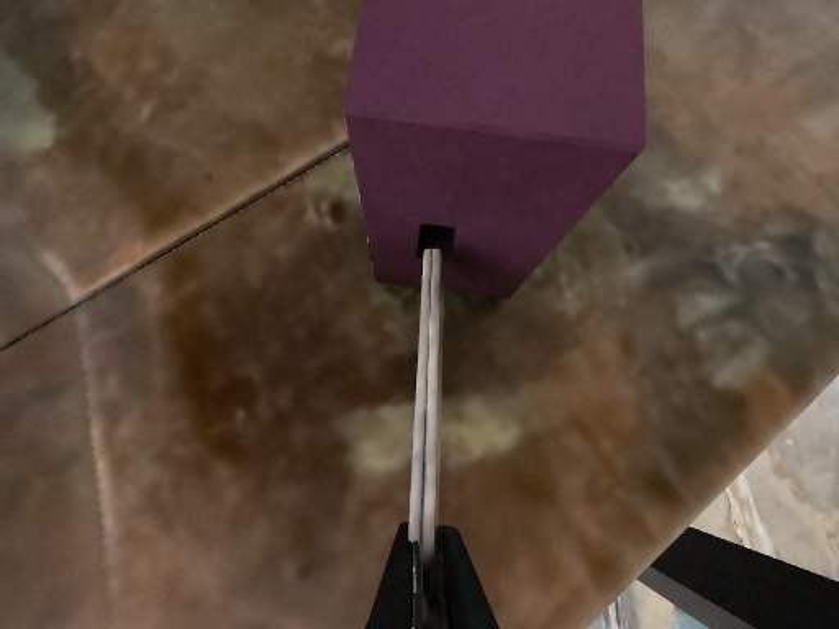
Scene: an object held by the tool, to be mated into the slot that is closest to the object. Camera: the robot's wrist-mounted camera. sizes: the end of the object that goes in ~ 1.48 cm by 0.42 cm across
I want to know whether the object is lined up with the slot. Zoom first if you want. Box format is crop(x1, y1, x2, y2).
crop(270, 130, 610, 470)
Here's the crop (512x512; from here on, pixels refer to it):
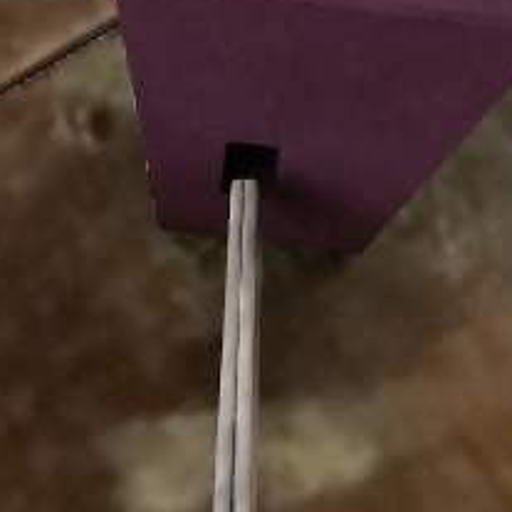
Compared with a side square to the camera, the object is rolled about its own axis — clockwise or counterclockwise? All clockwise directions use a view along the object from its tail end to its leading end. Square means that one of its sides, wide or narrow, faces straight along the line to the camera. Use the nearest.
counterclockwise
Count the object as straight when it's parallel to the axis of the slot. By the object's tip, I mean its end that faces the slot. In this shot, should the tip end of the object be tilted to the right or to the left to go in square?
It should be tilted to the right.
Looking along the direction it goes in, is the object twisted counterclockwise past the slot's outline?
Yes.
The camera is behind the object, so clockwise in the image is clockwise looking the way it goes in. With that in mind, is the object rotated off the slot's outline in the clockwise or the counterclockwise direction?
It's rotated off in the counterclockwise direction.
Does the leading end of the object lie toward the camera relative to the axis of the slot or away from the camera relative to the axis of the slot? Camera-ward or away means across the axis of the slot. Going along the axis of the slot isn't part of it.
away
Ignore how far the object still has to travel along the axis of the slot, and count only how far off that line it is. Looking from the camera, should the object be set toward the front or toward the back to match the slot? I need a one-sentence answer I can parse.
It should be set toward the front.
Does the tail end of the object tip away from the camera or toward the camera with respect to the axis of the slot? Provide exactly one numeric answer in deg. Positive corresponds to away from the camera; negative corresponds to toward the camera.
-1
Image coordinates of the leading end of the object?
[248, 197]
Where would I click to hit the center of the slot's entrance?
[251, 173]
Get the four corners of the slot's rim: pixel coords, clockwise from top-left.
[225, 140], [290, 148], [273, 200], [220, 193]
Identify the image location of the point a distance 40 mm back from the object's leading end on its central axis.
[238, 452]
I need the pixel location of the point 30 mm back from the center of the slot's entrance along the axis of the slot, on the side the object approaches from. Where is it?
[229, 360]
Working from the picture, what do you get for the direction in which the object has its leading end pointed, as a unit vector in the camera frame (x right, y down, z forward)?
[0.05, -0.96, 0.27]
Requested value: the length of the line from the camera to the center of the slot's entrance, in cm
9.9 cm
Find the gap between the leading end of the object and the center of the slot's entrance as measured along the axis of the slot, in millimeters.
3.0 mm
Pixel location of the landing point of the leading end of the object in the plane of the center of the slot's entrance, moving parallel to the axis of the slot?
[250, 179]
